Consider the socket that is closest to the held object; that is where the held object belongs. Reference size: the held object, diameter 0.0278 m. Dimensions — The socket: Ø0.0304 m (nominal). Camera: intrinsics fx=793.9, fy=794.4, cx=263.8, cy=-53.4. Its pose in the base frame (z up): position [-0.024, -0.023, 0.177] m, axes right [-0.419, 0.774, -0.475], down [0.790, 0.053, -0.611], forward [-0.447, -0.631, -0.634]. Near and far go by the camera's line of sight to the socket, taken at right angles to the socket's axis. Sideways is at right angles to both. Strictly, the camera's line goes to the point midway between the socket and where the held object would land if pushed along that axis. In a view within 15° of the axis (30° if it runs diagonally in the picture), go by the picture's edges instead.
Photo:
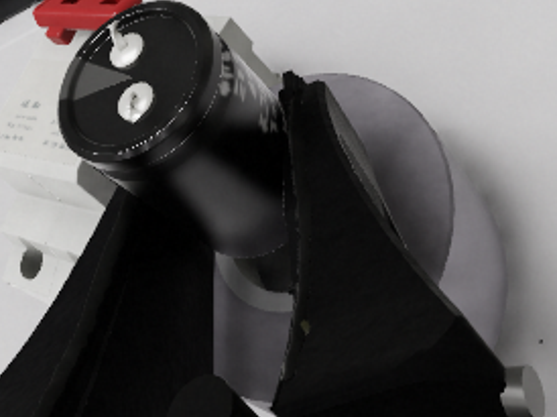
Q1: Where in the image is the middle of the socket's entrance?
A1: (292, 216)

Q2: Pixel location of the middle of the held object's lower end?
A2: (256, 185)

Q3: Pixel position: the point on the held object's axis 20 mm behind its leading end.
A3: (206, 140)

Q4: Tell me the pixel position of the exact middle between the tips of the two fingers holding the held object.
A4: (245, 150)

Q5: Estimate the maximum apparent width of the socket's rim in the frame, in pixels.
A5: 152

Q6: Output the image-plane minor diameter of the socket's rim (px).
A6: 123

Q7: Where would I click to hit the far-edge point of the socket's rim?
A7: (249, 178)

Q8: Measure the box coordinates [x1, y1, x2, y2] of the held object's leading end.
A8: [192, 117, 324, 260]

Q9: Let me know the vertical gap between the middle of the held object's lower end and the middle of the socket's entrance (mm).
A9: 18.2

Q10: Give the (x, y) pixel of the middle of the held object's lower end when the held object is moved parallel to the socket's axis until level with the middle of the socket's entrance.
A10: (299, 222)

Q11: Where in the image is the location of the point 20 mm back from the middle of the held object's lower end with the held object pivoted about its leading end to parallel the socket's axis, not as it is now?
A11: (201, 136)

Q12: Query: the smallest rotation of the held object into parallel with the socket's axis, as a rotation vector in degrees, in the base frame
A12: [4, -1, 0]

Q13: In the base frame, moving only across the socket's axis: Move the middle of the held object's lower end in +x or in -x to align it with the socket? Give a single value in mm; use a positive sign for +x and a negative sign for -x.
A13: -0.8

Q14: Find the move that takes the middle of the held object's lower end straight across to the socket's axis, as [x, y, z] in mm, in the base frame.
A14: [-0.8, -2.3, 0.0]

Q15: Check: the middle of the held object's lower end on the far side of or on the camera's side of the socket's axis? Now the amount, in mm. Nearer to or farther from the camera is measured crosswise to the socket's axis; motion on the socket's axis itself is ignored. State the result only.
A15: 2.4 mm to the camera's side

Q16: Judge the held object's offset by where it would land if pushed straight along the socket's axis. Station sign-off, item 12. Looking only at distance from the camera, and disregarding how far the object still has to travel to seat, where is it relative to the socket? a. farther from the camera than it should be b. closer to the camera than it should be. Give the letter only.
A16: b

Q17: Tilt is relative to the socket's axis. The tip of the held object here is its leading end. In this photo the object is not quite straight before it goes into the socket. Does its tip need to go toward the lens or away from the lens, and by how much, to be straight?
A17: Toward the lens, 4.0°

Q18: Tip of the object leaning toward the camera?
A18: No

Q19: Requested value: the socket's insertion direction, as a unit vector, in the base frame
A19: [0.00, 0.00, -1.00]

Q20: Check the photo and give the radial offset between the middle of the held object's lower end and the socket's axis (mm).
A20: 2.4
